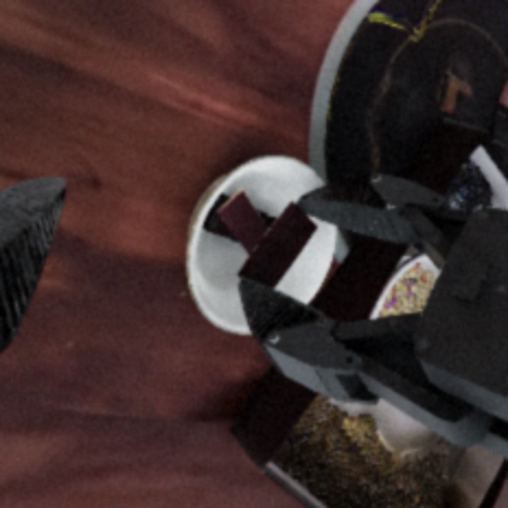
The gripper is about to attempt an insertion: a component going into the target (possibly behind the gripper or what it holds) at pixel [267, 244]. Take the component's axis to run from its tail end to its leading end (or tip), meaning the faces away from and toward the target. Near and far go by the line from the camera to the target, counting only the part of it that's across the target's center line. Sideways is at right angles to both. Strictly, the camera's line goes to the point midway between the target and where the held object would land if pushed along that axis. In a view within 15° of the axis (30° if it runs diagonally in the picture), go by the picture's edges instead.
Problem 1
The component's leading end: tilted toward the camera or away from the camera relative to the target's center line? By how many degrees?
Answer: Away, 22°
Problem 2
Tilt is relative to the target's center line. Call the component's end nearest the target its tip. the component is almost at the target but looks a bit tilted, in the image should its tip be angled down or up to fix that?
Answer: its tip should be angled up.
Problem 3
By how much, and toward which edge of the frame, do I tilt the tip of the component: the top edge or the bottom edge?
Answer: 18° toward the top edge
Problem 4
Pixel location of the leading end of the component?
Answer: (277, 249)
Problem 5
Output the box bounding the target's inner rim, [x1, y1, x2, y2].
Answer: [195, 162, 329, 326]
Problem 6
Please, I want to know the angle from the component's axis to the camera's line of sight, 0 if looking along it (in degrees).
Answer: 25°
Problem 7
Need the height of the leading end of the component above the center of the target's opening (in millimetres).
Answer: 10.5 mm
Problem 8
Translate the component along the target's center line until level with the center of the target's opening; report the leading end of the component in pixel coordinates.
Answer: (268, 244)
